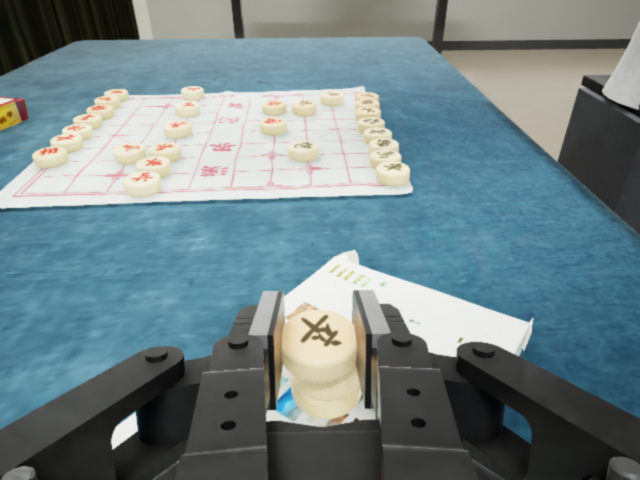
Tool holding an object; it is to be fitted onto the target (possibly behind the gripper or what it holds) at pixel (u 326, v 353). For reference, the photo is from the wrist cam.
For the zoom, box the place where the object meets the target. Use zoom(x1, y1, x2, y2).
zoom(260, 260, 420, 420)
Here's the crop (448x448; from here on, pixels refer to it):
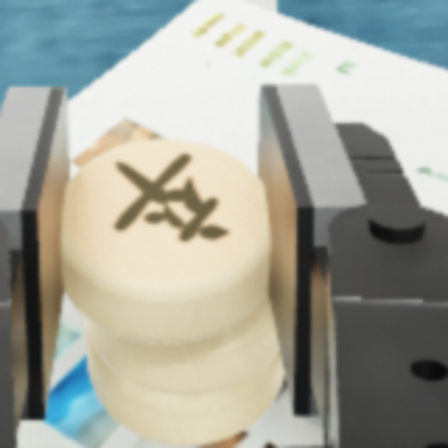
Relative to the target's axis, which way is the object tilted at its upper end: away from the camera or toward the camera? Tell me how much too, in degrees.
Away, 1 deg
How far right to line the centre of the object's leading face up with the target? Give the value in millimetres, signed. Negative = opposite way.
2.6
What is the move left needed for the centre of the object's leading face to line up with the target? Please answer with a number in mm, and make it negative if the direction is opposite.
-2.6
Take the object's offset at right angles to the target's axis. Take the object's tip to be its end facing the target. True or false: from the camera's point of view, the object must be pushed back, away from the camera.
True
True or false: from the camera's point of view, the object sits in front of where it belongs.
True
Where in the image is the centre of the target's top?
(186, 261)
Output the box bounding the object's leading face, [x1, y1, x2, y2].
[58, 192, 272, 350]
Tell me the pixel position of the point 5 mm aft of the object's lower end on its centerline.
(165, 235)
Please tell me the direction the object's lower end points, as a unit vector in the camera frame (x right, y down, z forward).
[0.00, 0.85, 0.53]
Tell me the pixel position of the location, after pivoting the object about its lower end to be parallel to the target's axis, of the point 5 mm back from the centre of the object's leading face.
(165, 236)
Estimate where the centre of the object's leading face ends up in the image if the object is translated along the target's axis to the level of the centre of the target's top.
(165, 279)
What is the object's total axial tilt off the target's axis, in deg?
1 deg
